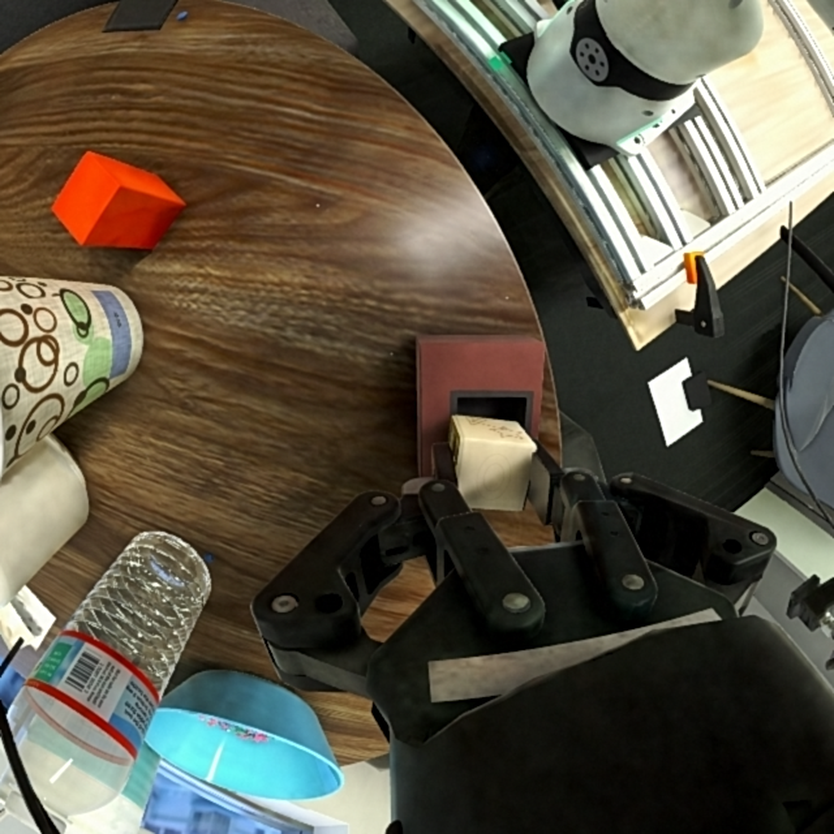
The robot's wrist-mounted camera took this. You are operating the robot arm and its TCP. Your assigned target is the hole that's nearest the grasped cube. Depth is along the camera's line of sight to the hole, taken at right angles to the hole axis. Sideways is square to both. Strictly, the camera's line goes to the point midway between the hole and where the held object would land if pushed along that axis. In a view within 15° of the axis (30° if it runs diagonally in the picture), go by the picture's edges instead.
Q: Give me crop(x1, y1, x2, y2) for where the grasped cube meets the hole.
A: crop(410, 350, 580, 520)
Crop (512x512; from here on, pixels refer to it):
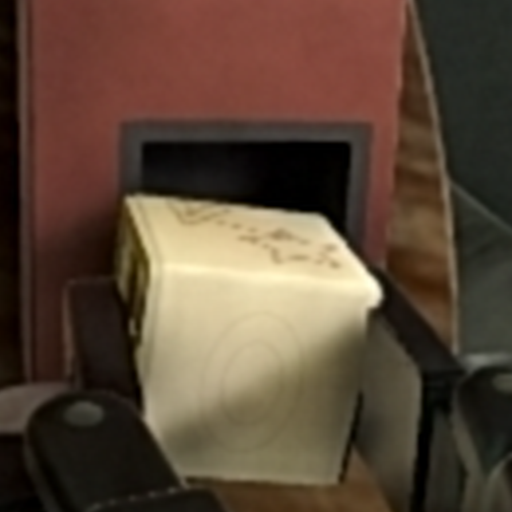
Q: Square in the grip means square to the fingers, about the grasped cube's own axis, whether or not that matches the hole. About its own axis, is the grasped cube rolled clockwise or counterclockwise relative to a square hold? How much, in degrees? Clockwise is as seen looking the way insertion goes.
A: Clockwise, 8°
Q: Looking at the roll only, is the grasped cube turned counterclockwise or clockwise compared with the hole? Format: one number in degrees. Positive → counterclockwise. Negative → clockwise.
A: -6
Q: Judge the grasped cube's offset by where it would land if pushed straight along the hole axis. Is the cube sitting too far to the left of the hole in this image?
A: Yes
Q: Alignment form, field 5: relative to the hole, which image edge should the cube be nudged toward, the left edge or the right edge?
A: Right edge
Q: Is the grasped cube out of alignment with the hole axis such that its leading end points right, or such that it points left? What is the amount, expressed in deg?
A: Right, 2°
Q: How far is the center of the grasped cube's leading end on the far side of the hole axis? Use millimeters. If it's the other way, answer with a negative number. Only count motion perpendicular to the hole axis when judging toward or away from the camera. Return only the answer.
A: 4.2
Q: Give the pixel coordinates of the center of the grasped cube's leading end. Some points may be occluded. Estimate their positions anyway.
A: (211, 295)
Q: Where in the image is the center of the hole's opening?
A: (244, 241)
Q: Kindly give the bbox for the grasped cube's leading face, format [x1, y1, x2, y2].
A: [98, 191, 327, 390]
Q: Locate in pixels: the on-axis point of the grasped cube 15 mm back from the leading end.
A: (229, 338)
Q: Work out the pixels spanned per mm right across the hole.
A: 6.7
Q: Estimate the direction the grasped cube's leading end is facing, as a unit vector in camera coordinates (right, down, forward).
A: [-0.03, -0.33, 0.94]
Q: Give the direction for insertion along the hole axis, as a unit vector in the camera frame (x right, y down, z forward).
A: [-0.06, -0.32, 0.94]
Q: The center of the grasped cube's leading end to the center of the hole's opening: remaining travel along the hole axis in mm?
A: 1.9 mm
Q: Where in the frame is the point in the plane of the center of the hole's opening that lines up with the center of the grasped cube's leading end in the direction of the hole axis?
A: (209, 290)
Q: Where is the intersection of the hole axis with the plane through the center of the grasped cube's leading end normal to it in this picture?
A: (247, 246)
